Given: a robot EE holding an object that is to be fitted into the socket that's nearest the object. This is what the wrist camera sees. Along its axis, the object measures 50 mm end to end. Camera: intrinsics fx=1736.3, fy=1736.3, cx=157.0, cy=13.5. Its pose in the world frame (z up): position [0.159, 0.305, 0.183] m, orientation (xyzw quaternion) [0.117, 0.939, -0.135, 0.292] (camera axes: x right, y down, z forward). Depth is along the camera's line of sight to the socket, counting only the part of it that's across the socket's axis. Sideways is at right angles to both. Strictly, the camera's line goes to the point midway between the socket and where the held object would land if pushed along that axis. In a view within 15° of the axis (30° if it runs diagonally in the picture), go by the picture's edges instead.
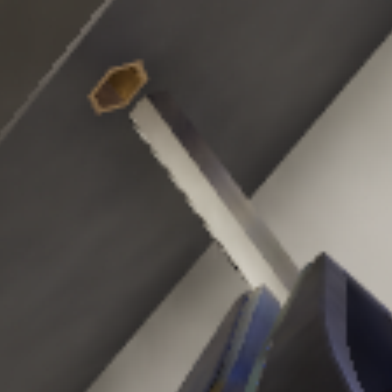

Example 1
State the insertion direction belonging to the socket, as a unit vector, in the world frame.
[0.54, -0.84, 0.00]

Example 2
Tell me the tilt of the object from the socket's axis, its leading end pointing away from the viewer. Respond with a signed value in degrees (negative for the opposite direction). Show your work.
If it were straight, the object would be seen about 59° from end-on
It's seen about 60° from end-on
Its tail end leans 60 - 59 = 1° away from the viewer, so its leading end points toward the viewer
So: -1

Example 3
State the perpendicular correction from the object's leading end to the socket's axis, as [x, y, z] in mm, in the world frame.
[0.1, 0.1, 3.1]

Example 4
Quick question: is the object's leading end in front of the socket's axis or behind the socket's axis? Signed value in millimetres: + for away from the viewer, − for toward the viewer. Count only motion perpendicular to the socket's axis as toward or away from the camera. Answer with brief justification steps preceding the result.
Leading end at (150, 107), socket at (118, 87)
Gap along the axis ≈ 2.6 mm
Pushed straight in, it lands at (136, 91)
Its miss has a component of 14.0 px away from the viewer
Scale that way ≈ 5.0 px/mm
Offset = 14.0 / 5.0 = 2.8 mm
So: 2.8

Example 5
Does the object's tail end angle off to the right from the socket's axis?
no

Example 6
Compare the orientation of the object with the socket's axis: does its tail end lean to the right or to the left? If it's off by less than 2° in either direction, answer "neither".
left

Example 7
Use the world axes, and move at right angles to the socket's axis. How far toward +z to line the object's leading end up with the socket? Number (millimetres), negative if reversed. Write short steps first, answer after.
Move to the right ≈ -1.2 mm, along [-0.79, -0.50, -0.36]
Move away from the viewer ≈ -2.8 mm, along [0.31, 0.19, -0.93]
z: -1.2 × -0.36 + -2.8 × -0.93 = 3.0 mm
So: 3.0
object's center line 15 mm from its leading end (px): (225, 210)
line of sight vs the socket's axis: 58°
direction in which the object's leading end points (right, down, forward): [-0.51, -0.67, 0.54]
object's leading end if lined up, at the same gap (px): (132, 104)
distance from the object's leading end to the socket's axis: 3.1 mm
